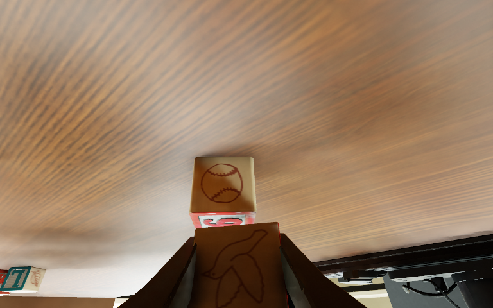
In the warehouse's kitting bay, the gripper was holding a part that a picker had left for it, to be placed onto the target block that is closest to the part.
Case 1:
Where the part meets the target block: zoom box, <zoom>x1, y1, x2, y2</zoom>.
<zoom>130, 118, 320, 308</zoom>
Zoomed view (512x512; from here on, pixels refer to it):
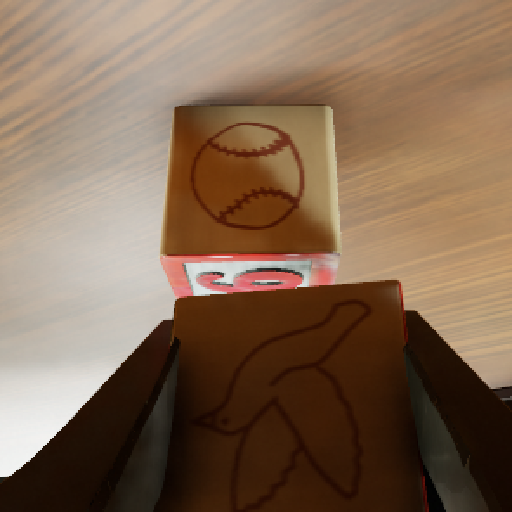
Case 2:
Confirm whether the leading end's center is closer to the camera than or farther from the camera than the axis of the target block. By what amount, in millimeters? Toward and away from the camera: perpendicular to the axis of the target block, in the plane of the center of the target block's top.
15.8 mm closer
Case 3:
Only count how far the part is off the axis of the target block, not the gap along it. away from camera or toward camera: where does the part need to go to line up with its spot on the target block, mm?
away from camera, 15.8 mm
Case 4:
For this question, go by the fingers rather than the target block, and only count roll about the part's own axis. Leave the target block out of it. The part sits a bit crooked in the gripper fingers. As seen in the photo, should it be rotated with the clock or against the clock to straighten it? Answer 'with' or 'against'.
with
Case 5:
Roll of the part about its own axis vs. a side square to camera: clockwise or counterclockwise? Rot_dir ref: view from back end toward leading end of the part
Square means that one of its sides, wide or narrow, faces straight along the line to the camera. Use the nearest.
counterclockwise
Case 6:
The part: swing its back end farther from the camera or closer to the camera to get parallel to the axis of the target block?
farther
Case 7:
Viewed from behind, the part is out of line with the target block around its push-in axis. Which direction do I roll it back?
Clockwise
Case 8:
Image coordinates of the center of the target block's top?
(253, 283)
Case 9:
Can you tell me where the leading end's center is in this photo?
(301, 324)
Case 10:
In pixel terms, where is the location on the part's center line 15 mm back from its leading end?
(302, 433)
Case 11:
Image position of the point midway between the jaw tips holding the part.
(291, 345)
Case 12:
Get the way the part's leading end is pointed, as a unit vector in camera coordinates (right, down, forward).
[-0.03, -0.76, 0.65]
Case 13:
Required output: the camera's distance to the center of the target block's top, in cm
12.2 cm
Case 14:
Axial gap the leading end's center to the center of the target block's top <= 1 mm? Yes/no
no
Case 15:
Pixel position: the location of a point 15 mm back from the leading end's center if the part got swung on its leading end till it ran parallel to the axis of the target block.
(304, 435)
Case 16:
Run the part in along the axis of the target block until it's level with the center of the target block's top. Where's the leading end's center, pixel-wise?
(299, 251)
